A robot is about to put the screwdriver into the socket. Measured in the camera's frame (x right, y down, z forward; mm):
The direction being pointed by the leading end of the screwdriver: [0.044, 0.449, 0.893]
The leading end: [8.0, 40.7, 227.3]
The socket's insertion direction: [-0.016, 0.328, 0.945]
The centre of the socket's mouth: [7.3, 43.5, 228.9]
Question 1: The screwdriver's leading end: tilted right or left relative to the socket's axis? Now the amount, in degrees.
Right, 3°
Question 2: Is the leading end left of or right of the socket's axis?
Right
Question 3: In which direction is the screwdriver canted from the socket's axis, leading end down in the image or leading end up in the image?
Down
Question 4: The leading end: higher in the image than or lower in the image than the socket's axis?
Higher
